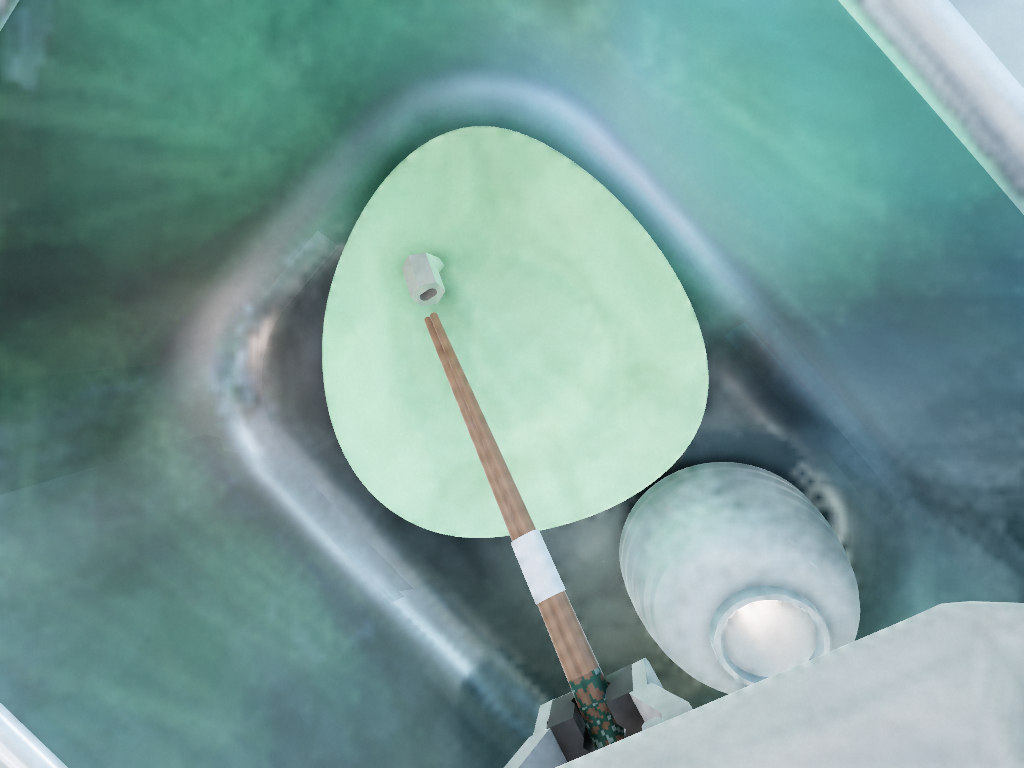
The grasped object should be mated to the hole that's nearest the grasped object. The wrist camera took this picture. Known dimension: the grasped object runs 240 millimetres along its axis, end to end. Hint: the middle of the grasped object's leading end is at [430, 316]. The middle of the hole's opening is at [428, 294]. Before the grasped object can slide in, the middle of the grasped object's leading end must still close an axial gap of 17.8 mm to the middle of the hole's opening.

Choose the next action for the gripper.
Swing the grasped object's tail end 4° left, pivoting on its leading end. Shift the grasped object 2.6 mm right and 3.3 mm farther from the camera. Then slide it straight in.

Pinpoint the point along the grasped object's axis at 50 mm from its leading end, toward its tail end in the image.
[464, 395]

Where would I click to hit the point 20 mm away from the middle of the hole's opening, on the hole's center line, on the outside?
[437, 322]

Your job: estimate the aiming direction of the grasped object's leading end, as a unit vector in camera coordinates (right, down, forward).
[-0.39, -0.79, 0.47]

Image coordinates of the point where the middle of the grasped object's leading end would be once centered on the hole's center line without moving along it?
[436, 319]

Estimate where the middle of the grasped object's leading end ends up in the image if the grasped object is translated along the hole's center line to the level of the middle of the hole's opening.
[422, 291]

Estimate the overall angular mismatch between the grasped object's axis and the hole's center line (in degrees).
4°
